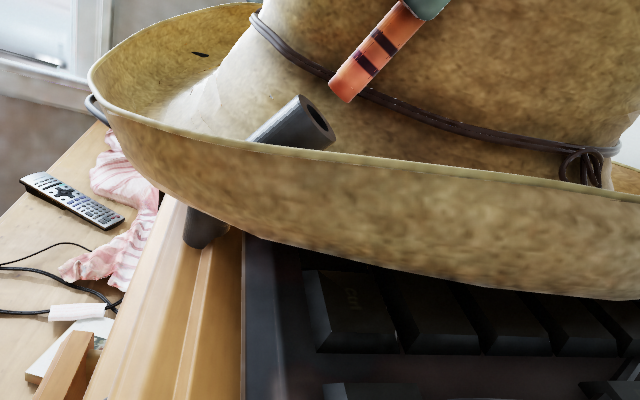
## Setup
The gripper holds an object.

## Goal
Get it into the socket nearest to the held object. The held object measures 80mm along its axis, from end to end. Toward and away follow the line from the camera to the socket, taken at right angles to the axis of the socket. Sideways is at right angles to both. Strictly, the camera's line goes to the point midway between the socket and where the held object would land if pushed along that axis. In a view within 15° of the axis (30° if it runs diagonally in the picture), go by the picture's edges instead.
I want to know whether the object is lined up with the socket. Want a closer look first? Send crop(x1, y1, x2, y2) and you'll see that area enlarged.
crop(230, 0, 440, 210)
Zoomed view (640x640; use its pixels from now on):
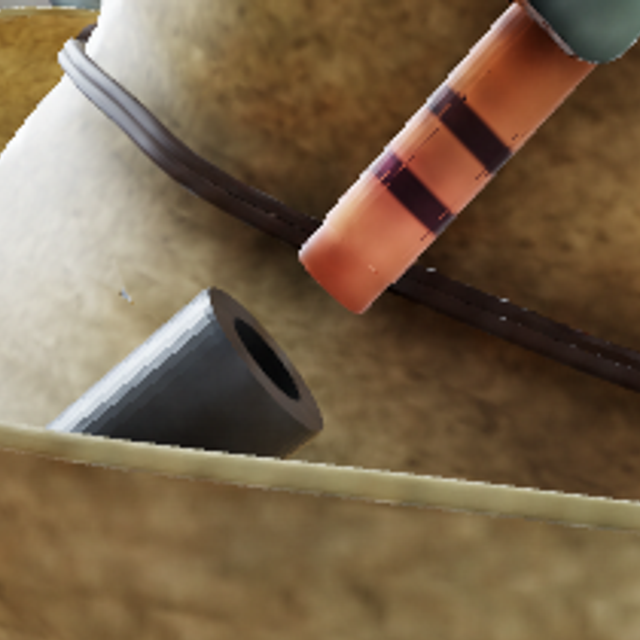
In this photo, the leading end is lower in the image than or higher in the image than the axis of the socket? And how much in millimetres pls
1.6 mm higher
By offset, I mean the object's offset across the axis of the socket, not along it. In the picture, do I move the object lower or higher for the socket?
Move it lower in the picture.
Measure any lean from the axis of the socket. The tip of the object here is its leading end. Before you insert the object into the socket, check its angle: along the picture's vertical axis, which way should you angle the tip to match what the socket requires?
Up
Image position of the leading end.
[327, 286]
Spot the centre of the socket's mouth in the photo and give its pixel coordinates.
[267, 359]
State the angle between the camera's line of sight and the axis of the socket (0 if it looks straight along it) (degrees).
78
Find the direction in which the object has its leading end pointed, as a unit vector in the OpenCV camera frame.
[-0.66, 0.65, 0.38]
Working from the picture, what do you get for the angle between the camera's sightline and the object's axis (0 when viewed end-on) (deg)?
80
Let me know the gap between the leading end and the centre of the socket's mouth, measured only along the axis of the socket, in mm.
8.2
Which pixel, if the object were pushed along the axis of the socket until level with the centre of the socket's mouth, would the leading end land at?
[256, 345]
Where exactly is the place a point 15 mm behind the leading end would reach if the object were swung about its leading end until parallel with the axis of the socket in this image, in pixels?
[468, 169]
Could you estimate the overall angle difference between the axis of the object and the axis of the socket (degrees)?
8
